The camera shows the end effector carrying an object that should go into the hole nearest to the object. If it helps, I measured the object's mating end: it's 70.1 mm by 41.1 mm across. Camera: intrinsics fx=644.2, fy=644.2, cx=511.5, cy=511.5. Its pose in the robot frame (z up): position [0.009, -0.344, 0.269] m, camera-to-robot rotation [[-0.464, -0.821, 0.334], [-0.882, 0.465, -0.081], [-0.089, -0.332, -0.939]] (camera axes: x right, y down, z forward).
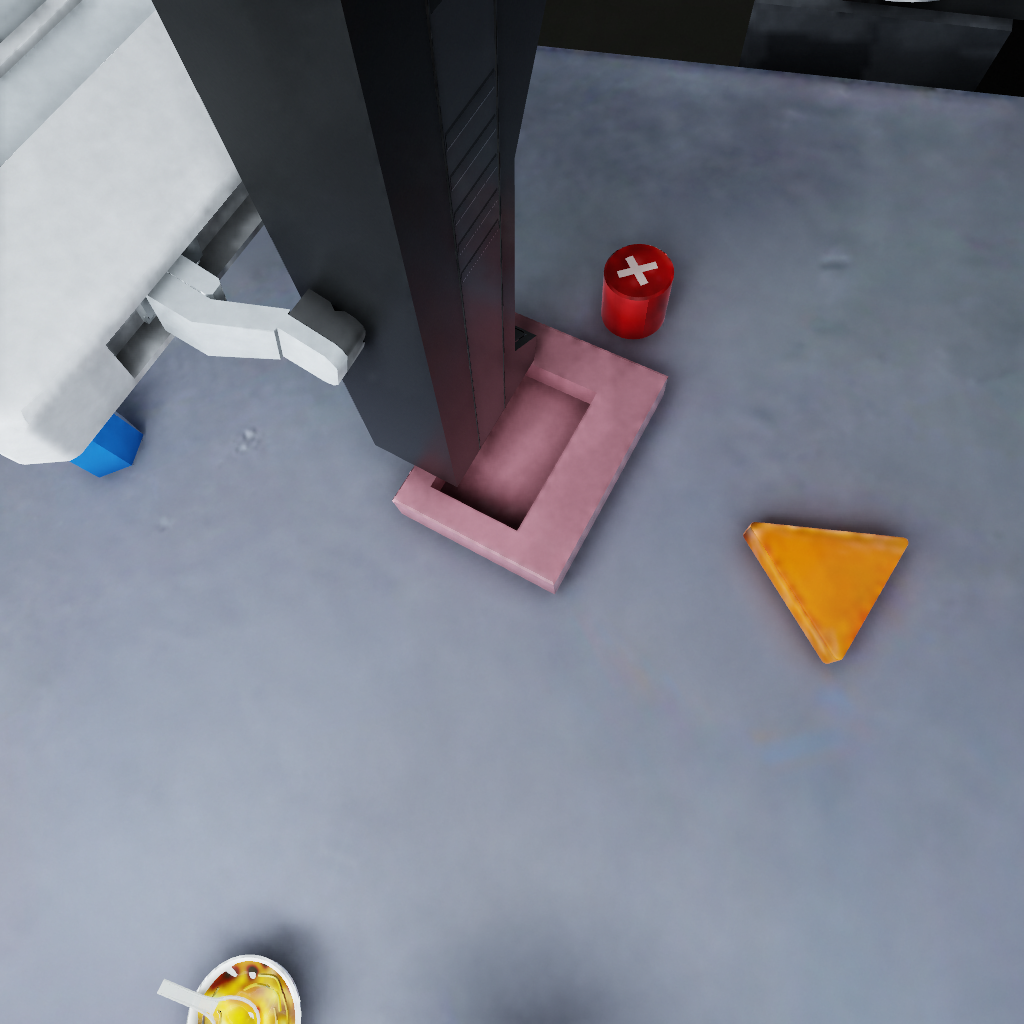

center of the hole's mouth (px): (514, 438)
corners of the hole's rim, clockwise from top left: (512, 355), (597, 392), (517, 531), (430, 486)
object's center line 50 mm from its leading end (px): (445, 337)
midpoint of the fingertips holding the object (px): (414, 275)
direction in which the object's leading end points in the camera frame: [0.00, 0.30, 0.95]
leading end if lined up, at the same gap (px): (514, 435)
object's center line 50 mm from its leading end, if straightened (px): (433, 334)
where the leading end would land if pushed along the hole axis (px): (457, 405)
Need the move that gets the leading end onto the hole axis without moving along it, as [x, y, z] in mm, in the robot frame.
[-27.6, -14.2, 0.0]
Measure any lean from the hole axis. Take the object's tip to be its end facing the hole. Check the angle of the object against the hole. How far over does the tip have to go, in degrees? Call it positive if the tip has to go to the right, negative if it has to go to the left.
+4.5°
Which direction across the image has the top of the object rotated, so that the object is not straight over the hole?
Right
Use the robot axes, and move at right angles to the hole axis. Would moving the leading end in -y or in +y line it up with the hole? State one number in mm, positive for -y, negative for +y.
14.2
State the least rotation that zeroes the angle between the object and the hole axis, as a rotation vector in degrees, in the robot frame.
[-4, 4, 0]
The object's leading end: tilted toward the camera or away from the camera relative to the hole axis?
away
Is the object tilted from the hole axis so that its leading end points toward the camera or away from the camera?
away
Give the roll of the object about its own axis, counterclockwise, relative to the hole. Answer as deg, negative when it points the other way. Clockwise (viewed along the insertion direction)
0.9
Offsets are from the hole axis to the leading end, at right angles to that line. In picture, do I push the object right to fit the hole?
Yes
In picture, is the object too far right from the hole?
No
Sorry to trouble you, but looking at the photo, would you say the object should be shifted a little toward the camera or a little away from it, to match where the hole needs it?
toward
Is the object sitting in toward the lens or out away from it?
out
